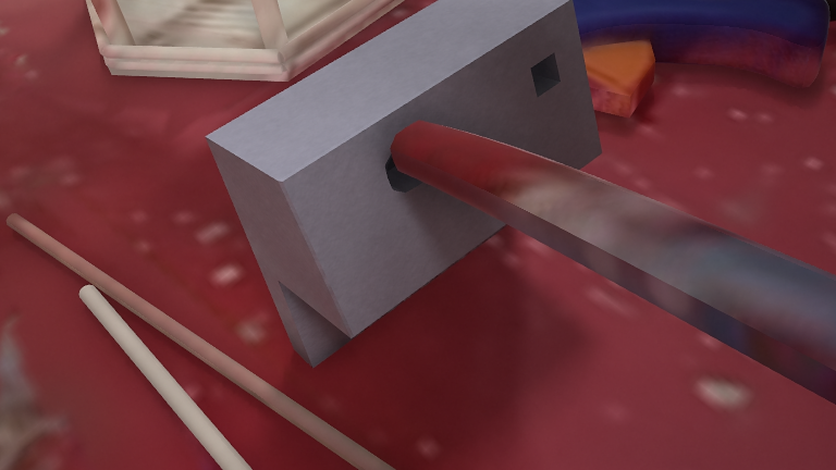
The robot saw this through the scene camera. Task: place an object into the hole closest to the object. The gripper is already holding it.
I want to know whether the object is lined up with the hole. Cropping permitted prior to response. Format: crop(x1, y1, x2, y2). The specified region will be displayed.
crop(290, 0, 620, 330)
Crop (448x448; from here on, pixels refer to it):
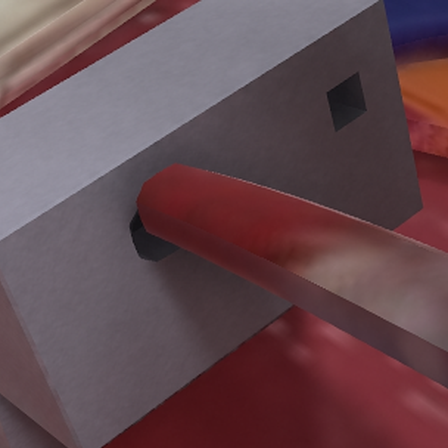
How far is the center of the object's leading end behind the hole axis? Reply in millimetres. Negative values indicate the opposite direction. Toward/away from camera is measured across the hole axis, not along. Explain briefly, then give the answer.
Leading end at [167, 198], hole at [166, 222]
Gap along the axis ≈ 5.7 mm
Pushed straight in, it lands at [142, 187]
Its miss has a component of 36.4 px toward the viewer
Scale that way ≈ 5.87 px/mm
Offset = 36.4 / 5.87 = 6.2 mm
Answer: -6.2
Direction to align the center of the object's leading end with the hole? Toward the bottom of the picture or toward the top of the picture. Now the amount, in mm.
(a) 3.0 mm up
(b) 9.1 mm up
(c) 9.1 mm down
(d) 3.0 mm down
d
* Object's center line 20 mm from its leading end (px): [267, 241]
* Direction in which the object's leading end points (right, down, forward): [-0.58, -0.33, 0.75]
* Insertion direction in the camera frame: [-0.58, -0.33, 0.74]
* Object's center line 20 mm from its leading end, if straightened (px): [268, 241]
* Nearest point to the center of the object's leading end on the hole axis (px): [191, 234]
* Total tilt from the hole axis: 0°
